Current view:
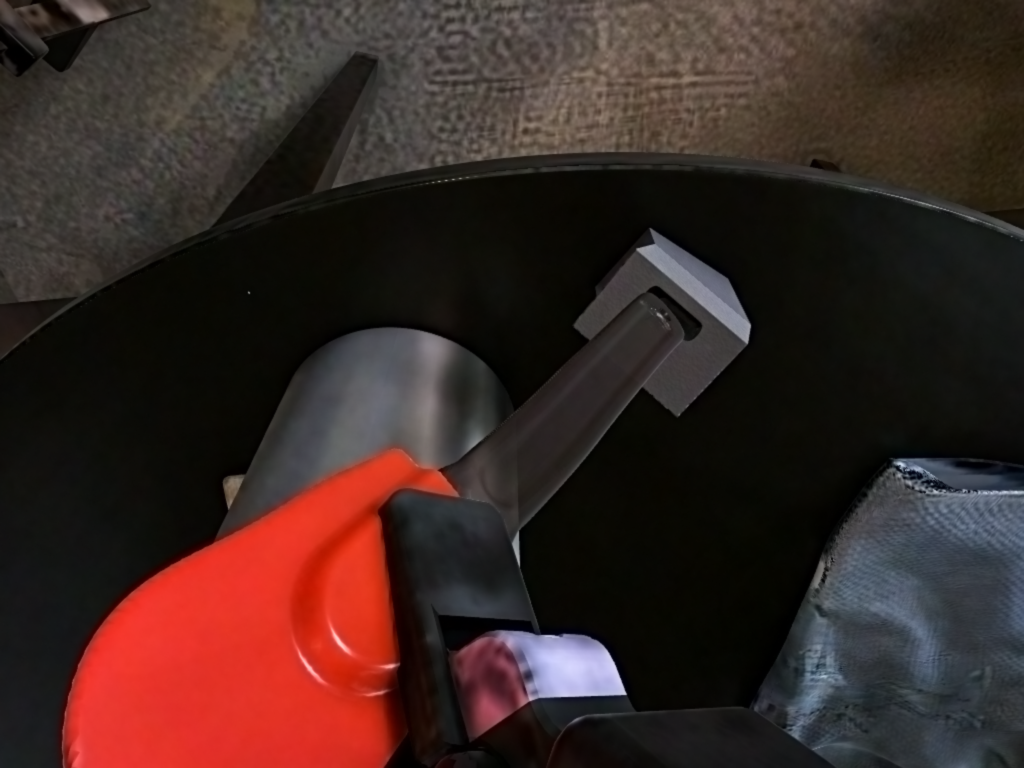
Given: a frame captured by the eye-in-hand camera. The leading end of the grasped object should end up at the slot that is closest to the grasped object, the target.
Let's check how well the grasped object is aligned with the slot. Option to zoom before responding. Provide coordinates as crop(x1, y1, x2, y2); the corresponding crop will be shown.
crop(600, 250, 730, 380)
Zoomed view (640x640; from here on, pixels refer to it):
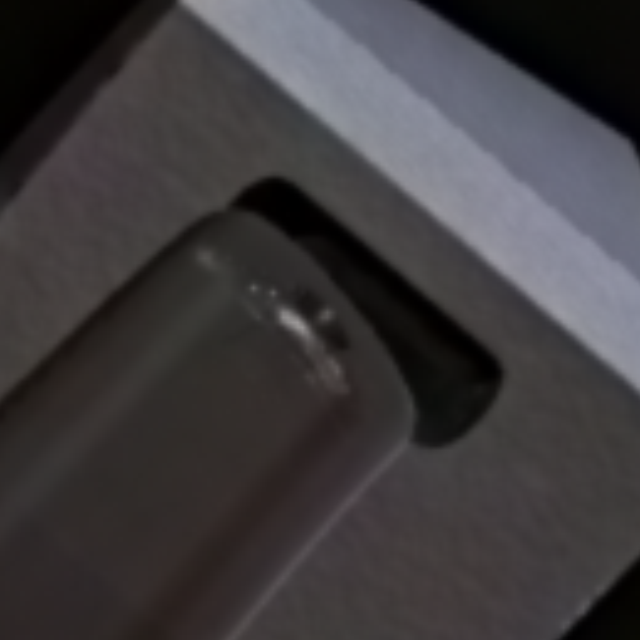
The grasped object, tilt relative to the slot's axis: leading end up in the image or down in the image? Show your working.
Leading end at (317, 317)
50 mm back along its center line: (161, 475)
If it were straight, that would be at (213, 416)
The difference has a component of 61.9 px down in the image
At about 15.55 px/mm, that's 61.9 / 15.55 = 4.0 mm
Its tail end leans asin(4.0 / 50) = 5° that way, so its leading end points up in the image
Answer: up
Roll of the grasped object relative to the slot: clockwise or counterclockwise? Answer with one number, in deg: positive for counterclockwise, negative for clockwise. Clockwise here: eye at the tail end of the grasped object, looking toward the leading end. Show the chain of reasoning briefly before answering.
Across its leading end, its midline runs from (259, 249) to (375, 386)
Matched to the slot, that would run from (248, 259) to (385, 376)
So it's rolled about 9° clockwise
Answer: -9
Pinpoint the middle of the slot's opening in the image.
(352, 313)
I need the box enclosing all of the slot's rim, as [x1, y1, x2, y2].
[187, 159, 520, 466]
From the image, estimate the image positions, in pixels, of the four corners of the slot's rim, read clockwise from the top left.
(266, 159), (520, 376), (437, 466), (187, 251)
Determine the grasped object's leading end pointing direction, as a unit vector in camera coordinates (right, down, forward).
[0.38, -0.28, 0.88]
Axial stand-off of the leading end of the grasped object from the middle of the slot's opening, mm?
Unclear from nearly end-on: probably 0 to 23 mm. A side view would settle it.
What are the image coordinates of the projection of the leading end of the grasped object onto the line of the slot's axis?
(347, 318)
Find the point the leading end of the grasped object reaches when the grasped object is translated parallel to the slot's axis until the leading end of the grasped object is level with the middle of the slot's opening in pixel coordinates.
(322, 312)
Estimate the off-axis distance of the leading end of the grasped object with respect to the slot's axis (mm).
2.3 mm
